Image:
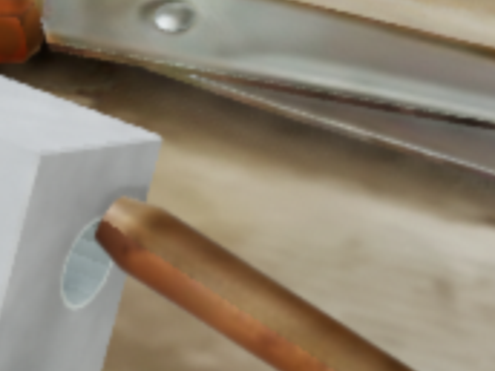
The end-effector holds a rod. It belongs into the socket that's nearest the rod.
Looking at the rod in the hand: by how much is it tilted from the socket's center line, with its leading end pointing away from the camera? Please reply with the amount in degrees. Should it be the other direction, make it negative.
-12
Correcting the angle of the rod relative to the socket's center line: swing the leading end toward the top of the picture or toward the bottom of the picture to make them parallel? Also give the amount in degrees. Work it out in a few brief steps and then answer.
Leading end at (110, 218)
30 mm back along its center line: (321, 355)
If it were straight, that would be at (330, 304)
The difference has a component of 50.8 px toward the bottom of the picture
At about 8.69 px/mm, that's 50.8 / 8.69 = 5.8 mm
Its back end leans asin(5.8 / 30) = 11° that way, so its leading end points toward the top of the picture
Final answer: down, 11°
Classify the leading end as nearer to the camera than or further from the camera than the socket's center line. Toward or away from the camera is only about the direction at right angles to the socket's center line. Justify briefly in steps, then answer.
Leading end at (110, 218), socket at (89, 263)
Gap along the axis ≈ 3.0 mm
Pushed straight in, it lands at (88, 210)
Its miss has a component of 20.3 px nearer to the camera
Scale that way ≈ 3.87 px/mm
Offset = 20.3 / 3.87 = 5.2 mm
Final answer: nearer
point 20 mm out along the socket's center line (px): (232, 319)
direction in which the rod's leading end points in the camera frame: [-0.84, -0.53, 0.13]
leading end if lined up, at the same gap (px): (110, 271)
